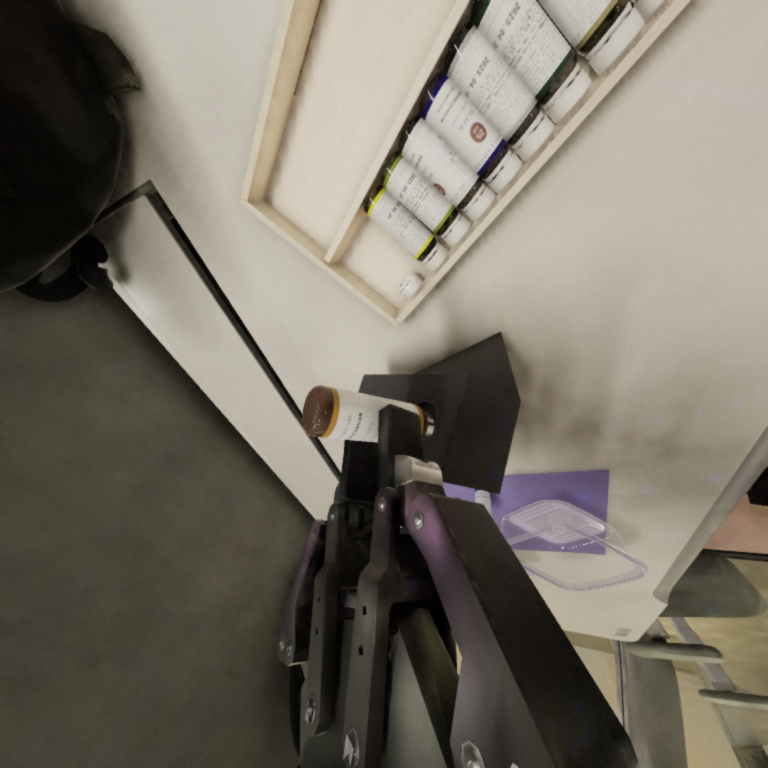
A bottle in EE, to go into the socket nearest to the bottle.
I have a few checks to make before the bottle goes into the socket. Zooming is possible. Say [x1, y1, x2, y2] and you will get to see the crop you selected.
[250, 310, 510, 570]
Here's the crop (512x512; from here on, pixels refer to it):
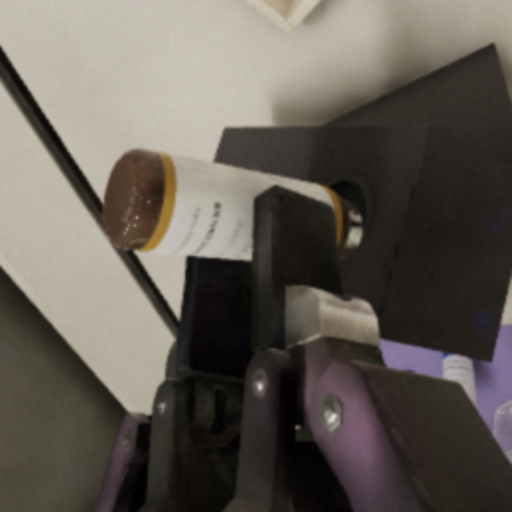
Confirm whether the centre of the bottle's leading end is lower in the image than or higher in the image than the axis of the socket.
Lower
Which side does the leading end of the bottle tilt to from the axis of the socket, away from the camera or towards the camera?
Away
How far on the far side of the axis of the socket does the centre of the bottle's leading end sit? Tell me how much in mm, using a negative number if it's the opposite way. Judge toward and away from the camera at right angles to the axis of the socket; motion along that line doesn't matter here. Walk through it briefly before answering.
Leading end at [340, 228], socket at [338, 216]
Gap along the axis ≈ 11.9 mm
Pushed straight in, it lands at [367, 237]
Its miss has a component of 34.4 px towards the camera
Scale that way ≈ 2.02 px/mm
Offset = 34.4 / 2.02 = 17.0 mm
Answer: -17.0
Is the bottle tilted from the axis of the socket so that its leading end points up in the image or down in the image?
Up
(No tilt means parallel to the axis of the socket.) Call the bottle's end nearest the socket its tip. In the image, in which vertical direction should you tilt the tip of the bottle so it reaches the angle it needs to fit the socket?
Down
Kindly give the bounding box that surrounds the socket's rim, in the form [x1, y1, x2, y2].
[312, 180, 366, 255]
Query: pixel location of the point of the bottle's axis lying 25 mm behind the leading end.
[277, 219]
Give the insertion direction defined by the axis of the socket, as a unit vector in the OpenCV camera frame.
[0.81, 0.33, 0.49]
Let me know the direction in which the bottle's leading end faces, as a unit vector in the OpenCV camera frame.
[0.79, 0.20, 0.58]
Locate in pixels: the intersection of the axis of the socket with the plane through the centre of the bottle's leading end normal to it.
[312, 207]
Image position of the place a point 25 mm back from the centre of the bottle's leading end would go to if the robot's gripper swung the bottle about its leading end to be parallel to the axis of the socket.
[276, 206]
